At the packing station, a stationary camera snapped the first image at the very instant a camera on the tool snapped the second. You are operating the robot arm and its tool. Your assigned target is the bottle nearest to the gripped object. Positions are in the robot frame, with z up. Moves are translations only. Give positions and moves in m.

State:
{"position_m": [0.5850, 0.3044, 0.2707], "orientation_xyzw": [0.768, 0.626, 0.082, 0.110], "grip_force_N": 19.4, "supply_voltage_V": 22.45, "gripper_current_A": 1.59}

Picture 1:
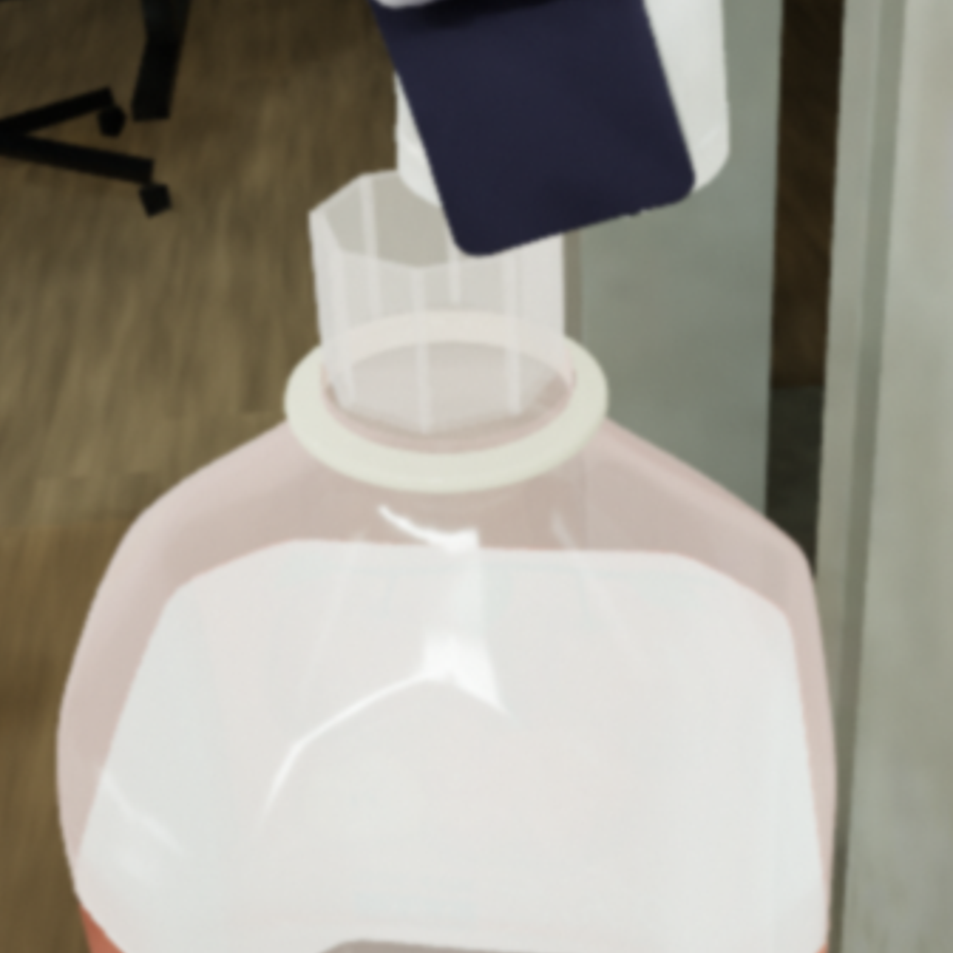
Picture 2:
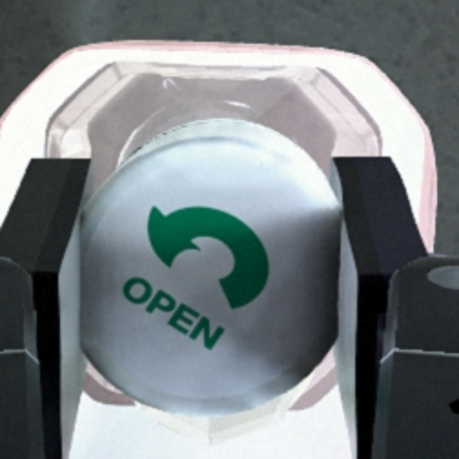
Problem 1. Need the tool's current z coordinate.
0.2707 m
